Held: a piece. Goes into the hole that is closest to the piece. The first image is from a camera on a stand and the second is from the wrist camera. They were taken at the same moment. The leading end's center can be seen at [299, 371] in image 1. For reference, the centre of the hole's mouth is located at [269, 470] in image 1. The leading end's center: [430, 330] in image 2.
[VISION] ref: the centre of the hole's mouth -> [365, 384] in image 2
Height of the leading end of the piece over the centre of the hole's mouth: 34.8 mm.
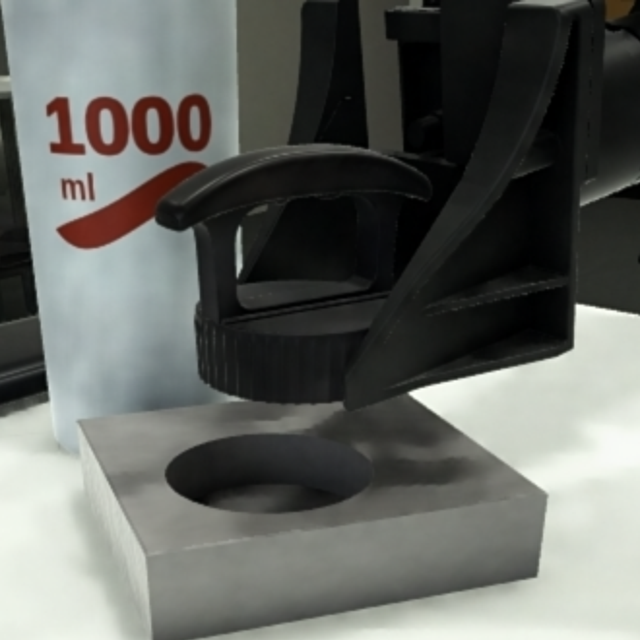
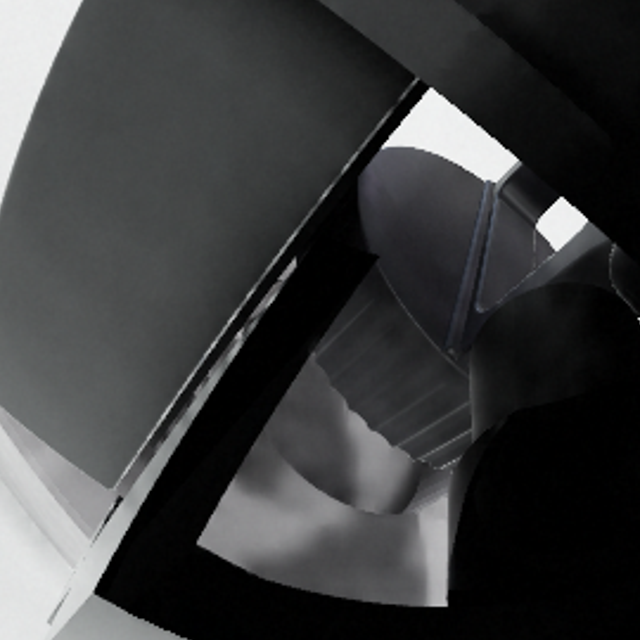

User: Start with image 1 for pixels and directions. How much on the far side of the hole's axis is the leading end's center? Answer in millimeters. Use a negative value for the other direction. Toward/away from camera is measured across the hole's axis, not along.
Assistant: 2
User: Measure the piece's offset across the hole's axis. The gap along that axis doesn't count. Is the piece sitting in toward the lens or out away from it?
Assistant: out
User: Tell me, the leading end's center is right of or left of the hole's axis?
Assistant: Right
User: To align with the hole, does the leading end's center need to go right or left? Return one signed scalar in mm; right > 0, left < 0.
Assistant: -11
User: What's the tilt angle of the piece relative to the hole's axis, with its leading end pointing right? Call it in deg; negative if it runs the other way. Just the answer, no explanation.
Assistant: -0.2
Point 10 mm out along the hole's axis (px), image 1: [269, 443]
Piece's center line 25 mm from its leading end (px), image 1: [299, 295]
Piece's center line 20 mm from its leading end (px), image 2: [493, 276]
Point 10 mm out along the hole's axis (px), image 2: [387, 367]
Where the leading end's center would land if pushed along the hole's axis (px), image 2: [342, 401]
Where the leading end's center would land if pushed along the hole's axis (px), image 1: [299, 467]
